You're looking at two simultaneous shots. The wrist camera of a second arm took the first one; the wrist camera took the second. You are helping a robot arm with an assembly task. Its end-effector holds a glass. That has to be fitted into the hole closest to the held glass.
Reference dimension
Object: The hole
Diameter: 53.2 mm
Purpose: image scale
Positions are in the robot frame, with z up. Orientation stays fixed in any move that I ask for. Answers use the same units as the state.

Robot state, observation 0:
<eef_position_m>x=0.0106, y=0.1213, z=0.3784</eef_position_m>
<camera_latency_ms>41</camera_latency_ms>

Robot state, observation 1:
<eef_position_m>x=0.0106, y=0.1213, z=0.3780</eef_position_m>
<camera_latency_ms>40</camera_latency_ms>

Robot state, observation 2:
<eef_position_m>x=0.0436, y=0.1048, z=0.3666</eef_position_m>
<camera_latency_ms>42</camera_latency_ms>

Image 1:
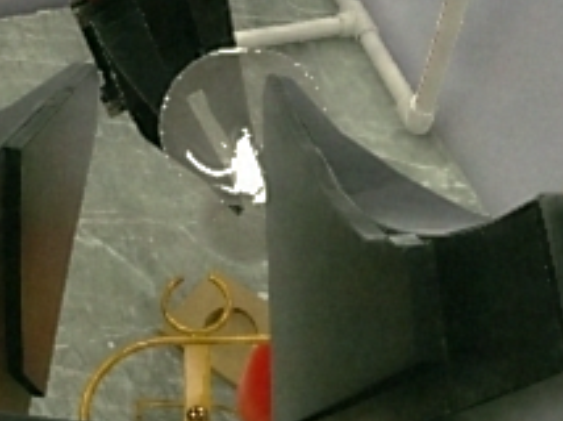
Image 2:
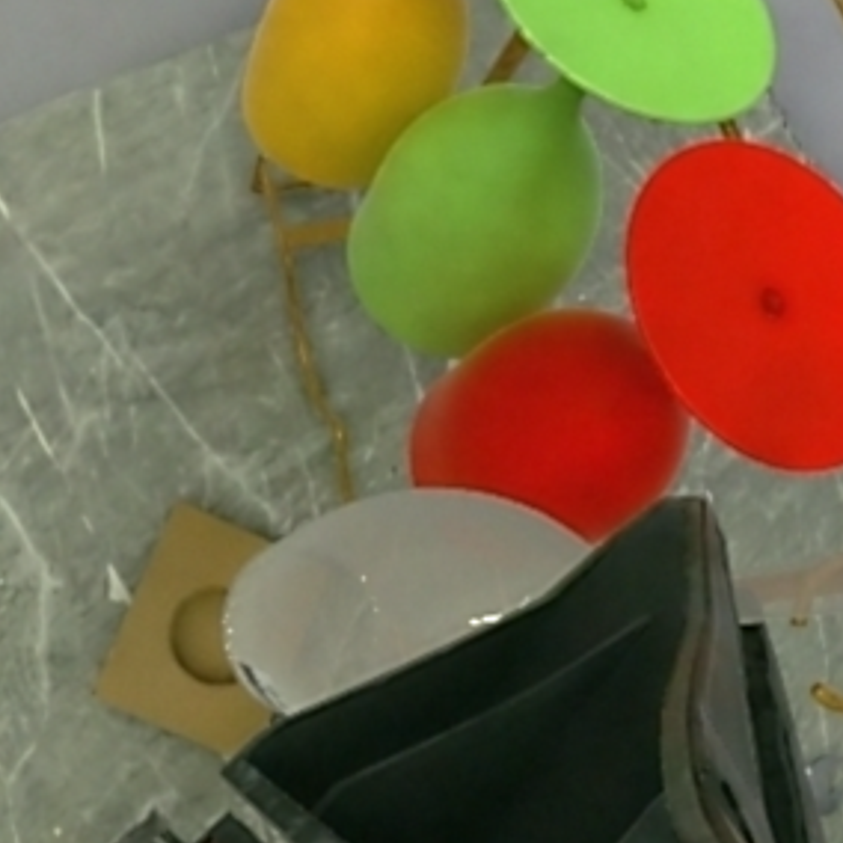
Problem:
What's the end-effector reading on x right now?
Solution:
0.0436 m

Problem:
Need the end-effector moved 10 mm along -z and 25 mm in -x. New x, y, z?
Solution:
x=0.0186, y=0.1048, z=0.3566

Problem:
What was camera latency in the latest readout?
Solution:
42 ms
